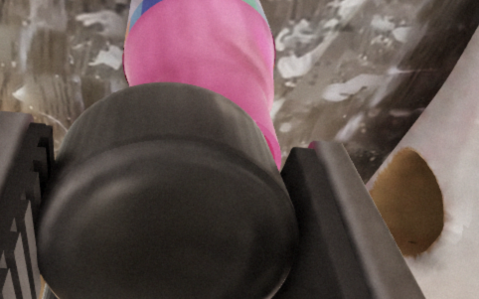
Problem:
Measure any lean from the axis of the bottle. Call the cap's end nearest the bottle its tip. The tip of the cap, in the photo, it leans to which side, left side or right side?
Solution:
left

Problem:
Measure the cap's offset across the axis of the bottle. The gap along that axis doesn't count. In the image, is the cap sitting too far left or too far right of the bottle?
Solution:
Left

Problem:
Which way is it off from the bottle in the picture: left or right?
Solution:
Left

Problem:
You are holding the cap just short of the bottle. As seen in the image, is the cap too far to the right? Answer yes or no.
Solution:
No

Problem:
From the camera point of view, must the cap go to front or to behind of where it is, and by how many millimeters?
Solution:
To behind, 8.3 mm

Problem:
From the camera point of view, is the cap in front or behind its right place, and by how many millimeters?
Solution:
In front, 8.3 mm

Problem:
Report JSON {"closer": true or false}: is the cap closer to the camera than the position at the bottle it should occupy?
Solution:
{"closer": true}

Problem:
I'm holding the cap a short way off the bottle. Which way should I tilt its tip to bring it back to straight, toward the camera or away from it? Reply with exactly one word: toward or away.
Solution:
toward

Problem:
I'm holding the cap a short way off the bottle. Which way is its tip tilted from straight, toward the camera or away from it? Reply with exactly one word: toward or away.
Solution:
away
